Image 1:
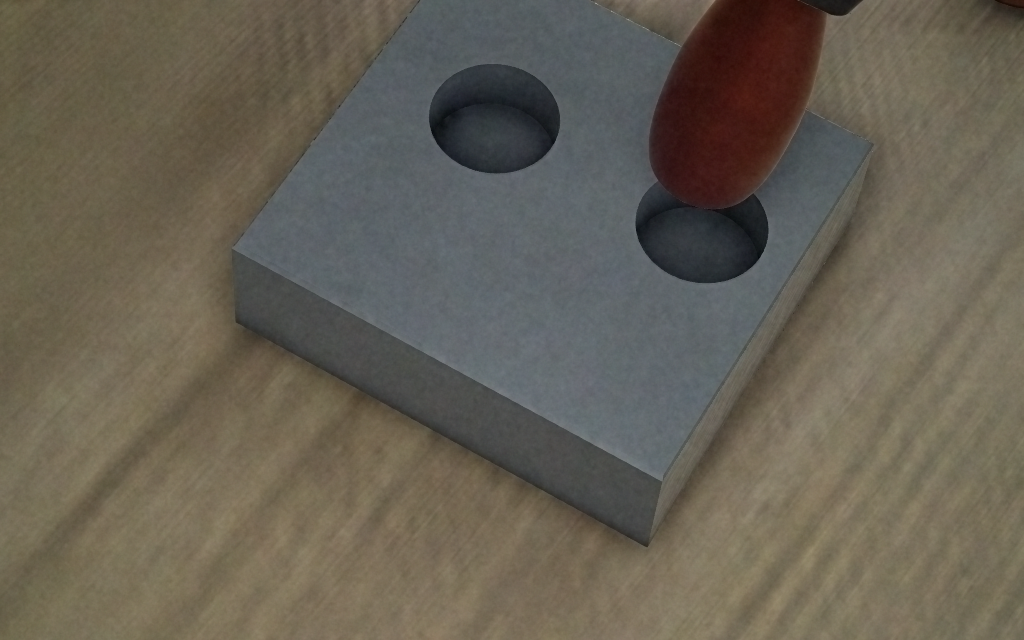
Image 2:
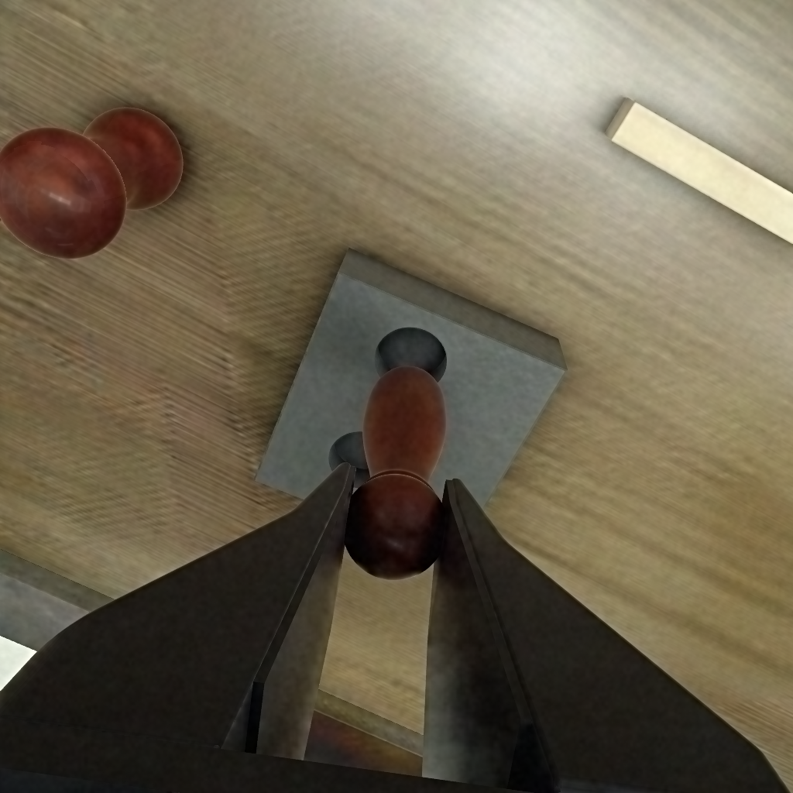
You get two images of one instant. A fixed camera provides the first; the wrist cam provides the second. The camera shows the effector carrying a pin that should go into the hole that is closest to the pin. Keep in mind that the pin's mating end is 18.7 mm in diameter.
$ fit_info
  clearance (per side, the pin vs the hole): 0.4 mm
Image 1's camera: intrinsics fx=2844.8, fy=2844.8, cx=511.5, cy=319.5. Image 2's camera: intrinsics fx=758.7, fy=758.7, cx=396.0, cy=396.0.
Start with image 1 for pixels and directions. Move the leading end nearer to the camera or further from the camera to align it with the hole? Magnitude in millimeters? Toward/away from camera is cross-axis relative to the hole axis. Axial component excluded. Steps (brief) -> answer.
Image 1: leading end at (704, 160), hole at (702, 225)
Image 2: leading end at (407, 396), hole at (410, 360)
Let g be the gap along the axis, d the offset away from image 1's camera, and s the offset to the right in image 1
s ≈ -1.6 mm
In image 1 it looks 9.0 mm out along the axis: 0.54 g + 0.84 d = 9.0
In image 2 it looks 0.4 mm across the axis (right is positive): -1.0 d - 0.02 s = 0.4
Solving: g = 17.2 mm, d = -0.4 mm
=> 0.4 mm further
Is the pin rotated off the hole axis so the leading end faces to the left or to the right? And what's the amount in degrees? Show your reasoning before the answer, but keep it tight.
Leading end at (704, 160)
30 mm back along its center line: (759, 44)
If it were straight, that would be at (731, 35)
The difference has a component of 29.8 px to the right
At about 7.66 px/mm, that's 29.8 / 7.66 = 3.9 mm
Its rear end leans asin(3.9 / 30) = 7° that way, so its leading end points to the left
=> 7° left
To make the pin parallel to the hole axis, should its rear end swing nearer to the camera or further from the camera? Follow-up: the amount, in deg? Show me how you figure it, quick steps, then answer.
Leading end at (704, 160)
30 mm back along its center line: (759, 44)
If it were straight, that would be at (731, 35)
The difference has a component of 1.9 px nearer to the camera
At about 6.21 px/mm, that's 1.9 / 6.21 = 0.3 mm
Its rear end leans asin(0.3 / 30) = 1° that way, so its leading end points further from the camera
=> 1° further
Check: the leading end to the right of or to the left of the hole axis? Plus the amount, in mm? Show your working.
Leading end at (704, 160), hole at (702, 225)
Gap along the axis ≈ 17.5 mm
Pushed straight in, it lands at (690, 225)
Its miss has a component of 10.9 px to the left
Scale that way ≈ 6.89 px/mm
Offset = 10.9 / 6.89 = 1.6 mm
=> 1.6 mm left
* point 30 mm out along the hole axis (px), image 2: (403, 414)
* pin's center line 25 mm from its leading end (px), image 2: (403, 435)
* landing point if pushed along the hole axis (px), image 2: (411, 366)
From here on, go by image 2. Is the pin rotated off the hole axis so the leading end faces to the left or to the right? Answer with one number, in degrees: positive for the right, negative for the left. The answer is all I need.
0
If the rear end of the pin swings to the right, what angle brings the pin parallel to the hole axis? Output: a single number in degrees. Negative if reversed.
0
